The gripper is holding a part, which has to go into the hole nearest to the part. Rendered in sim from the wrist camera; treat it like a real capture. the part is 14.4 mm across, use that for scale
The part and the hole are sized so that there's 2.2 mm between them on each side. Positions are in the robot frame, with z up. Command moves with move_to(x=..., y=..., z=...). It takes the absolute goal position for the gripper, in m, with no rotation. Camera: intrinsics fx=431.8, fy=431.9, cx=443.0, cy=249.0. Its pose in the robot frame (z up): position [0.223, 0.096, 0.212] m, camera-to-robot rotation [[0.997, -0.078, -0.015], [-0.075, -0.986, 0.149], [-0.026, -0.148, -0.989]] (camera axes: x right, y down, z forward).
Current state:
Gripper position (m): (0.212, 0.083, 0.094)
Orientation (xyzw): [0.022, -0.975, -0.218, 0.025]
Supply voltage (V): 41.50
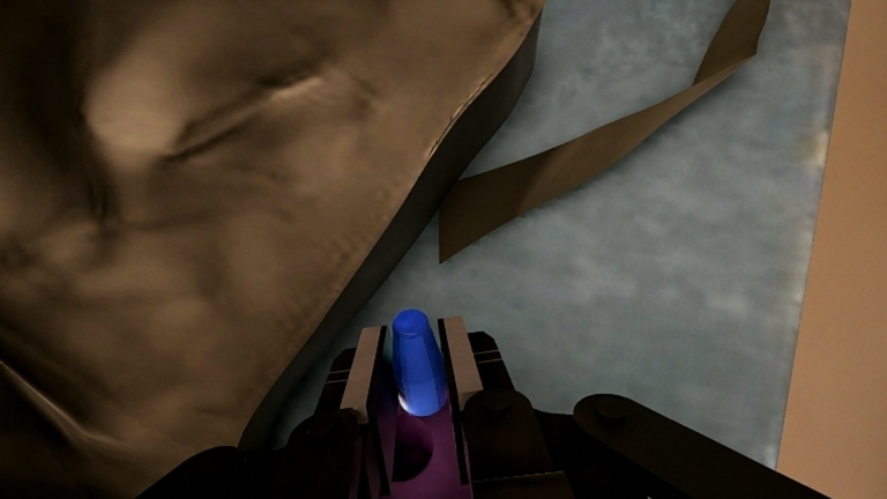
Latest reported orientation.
[0.022, -0.975, -0.218, 0.025]
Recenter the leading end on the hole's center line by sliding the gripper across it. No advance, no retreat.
move_to(x=0.205, y=0.074, z=0.102)
